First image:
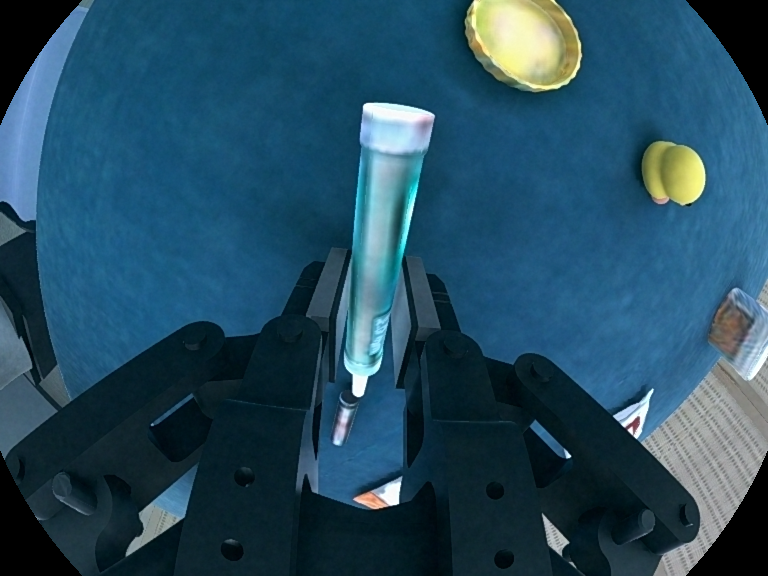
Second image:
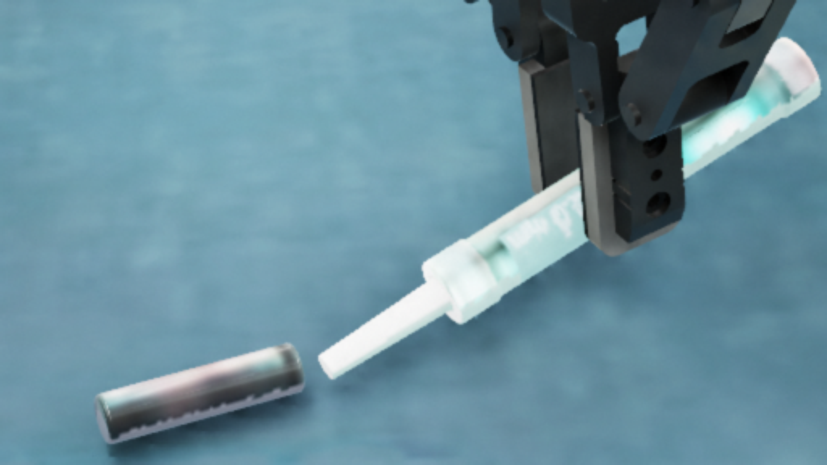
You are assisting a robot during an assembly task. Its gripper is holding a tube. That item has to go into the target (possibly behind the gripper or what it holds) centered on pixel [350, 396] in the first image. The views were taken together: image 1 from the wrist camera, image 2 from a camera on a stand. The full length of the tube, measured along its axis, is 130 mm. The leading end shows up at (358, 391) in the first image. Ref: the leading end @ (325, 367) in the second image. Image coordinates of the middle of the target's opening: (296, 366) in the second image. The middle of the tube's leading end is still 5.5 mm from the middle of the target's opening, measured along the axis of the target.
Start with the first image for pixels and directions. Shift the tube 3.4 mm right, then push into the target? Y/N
No. That move goes the wrong way. Swing the tube's tail end 4° right and 17° away from the camera, pivoting on its leading end. Shift the tube 3.4 mm left. Then slide it straight in.
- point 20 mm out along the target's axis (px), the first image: (357, 371)
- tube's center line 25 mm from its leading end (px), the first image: (361, 367)
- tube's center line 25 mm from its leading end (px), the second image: (420, 307)
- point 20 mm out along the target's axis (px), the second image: (381, 343)
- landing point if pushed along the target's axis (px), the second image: (302, 374)
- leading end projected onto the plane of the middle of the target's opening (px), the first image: (356, 398)
